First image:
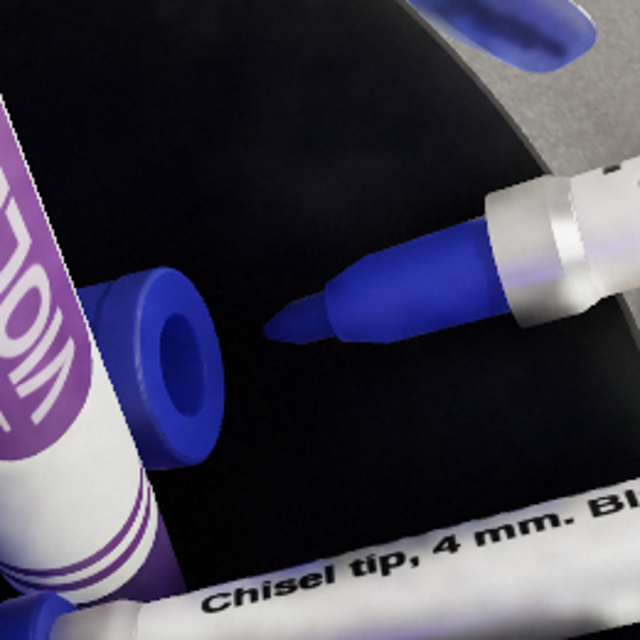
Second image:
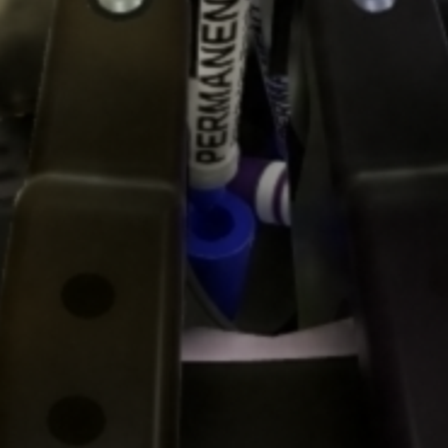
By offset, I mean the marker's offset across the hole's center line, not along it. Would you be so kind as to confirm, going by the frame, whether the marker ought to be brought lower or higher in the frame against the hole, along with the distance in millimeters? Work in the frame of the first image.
Lower, 1.8 mm

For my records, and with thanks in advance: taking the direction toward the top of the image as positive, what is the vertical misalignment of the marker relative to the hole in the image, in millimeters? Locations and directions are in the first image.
+1.8 mm

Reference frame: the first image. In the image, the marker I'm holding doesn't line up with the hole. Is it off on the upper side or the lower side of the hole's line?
upper

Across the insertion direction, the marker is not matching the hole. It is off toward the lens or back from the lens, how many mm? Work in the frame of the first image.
Back from the lens, 2.2 mm.

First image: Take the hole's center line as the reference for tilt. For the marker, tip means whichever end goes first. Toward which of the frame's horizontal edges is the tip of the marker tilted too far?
Toward the bottom edge

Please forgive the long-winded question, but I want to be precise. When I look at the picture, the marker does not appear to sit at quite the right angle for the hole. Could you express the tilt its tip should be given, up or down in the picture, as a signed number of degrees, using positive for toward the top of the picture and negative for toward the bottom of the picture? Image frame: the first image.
+6°

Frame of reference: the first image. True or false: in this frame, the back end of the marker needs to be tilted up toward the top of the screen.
False
